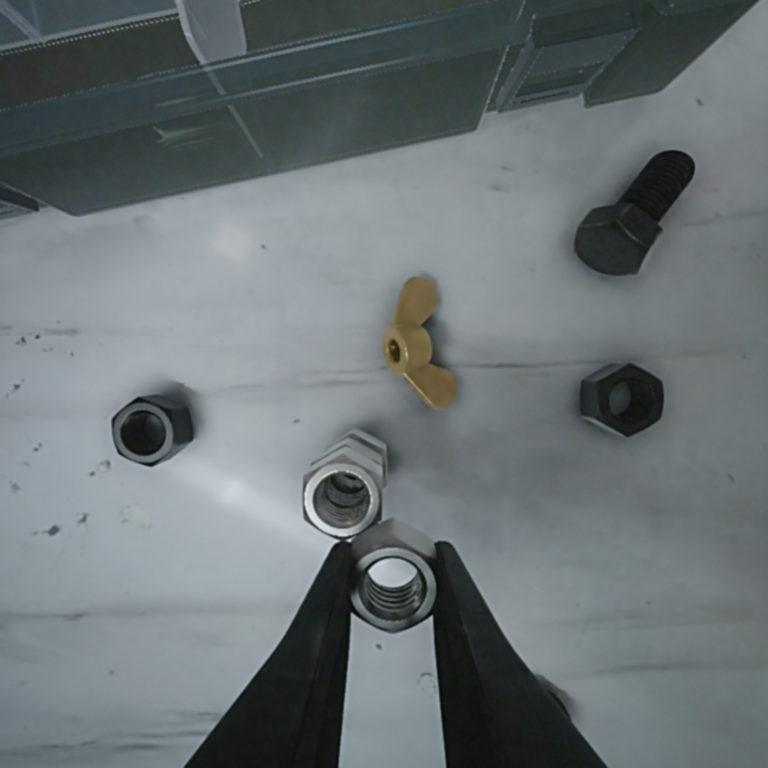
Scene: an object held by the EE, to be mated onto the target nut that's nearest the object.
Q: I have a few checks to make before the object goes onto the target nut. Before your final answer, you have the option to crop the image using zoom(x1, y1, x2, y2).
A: zoom(250, 380, 570, 700)
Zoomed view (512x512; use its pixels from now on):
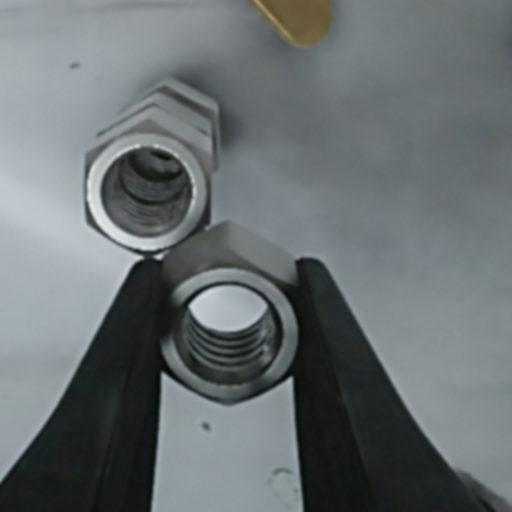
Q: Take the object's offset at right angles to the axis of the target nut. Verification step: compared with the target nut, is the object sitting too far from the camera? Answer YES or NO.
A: YES
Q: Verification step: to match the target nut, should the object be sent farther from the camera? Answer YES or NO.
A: NO
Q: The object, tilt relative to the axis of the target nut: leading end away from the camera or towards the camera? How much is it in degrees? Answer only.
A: Towards, 1.9°
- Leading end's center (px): (228, 288)
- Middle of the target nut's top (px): (145, 191)
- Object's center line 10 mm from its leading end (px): (228, 325)
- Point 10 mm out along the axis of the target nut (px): (137, 215)
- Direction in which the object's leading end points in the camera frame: [0.03, -0.10, 1.00]
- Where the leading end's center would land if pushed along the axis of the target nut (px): (228, 275)
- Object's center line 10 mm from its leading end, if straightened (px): (228, 323)
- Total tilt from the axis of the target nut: 1.9°
